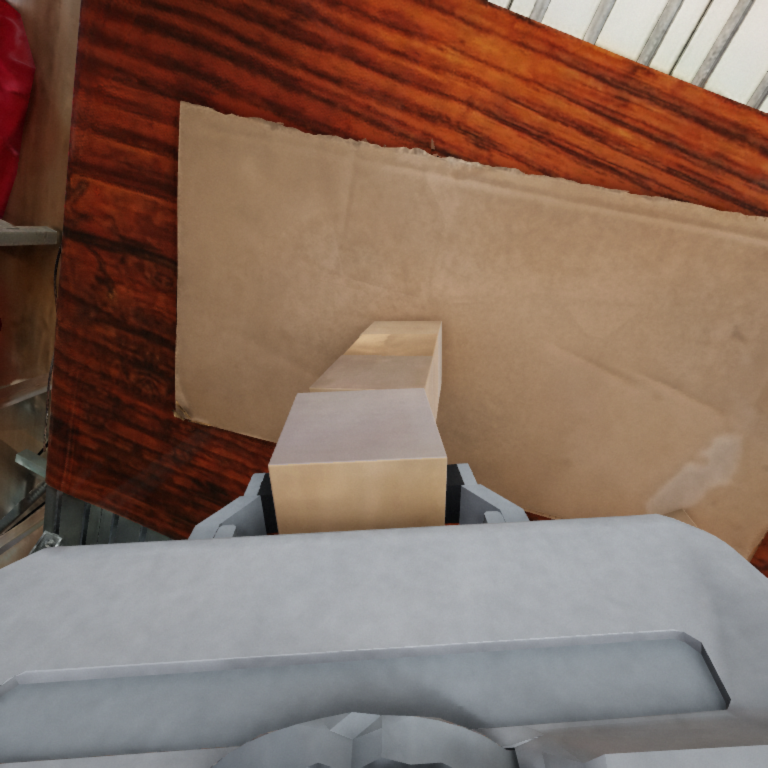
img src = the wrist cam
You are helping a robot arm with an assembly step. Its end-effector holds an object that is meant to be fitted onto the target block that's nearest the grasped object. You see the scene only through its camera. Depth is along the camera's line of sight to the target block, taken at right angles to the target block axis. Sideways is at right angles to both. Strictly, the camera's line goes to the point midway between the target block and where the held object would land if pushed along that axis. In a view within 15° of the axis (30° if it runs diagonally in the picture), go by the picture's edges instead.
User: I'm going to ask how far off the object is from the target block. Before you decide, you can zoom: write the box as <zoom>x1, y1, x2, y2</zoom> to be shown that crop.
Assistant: <zoom>230, 320, 500, 590</zoom>
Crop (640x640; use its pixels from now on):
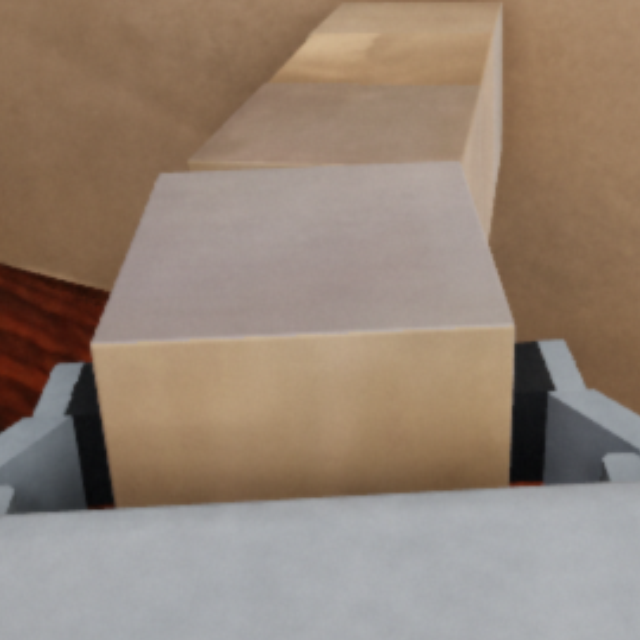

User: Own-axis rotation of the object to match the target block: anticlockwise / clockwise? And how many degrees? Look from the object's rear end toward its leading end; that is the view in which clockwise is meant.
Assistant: Anticlockwise, 1 deg

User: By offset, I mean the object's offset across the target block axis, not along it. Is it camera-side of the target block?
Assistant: Yes.

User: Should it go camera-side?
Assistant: No.

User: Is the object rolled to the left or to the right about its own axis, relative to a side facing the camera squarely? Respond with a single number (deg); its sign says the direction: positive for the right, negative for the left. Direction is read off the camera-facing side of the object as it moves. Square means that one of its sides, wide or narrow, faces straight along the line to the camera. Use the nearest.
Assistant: -4

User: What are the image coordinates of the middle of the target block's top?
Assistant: [328, 296]

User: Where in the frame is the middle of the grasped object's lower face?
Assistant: [316, 302]

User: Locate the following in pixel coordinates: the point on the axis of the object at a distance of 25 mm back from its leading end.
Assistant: [314, 373]

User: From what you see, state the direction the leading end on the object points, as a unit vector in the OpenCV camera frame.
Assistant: [-0.03, -0.38, 0.93]

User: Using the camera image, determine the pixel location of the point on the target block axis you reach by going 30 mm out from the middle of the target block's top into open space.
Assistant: [294, 373]

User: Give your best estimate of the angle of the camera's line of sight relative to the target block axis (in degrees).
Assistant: 31 deg

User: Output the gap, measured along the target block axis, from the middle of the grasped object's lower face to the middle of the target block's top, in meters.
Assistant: 0.009 m

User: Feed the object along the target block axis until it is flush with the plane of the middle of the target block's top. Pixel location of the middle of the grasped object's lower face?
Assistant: [326, 281]

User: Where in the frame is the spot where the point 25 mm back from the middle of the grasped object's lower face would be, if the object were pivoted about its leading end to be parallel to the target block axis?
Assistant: [285, 368]
